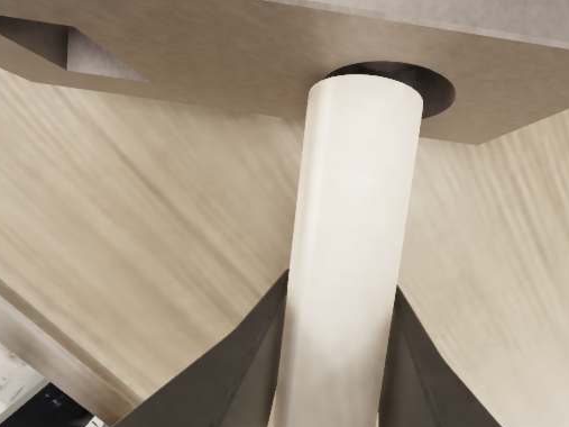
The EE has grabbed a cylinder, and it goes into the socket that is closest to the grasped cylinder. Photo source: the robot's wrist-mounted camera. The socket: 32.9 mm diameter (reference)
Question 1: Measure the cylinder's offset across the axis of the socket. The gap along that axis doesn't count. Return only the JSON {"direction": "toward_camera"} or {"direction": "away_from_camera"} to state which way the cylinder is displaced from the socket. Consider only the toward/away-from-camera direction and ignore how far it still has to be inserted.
{"direction": "away_from_camera"}
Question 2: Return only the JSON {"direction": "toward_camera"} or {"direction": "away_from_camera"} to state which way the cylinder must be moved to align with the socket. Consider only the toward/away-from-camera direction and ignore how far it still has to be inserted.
{"direction": "toward_camera"}
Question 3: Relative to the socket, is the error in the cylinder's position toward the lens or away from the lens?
Away from the lens
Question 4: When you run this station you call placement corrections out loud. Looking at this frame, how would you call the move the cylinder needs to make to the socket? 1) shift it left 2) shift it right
2
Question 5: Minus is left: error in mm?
-5 mm
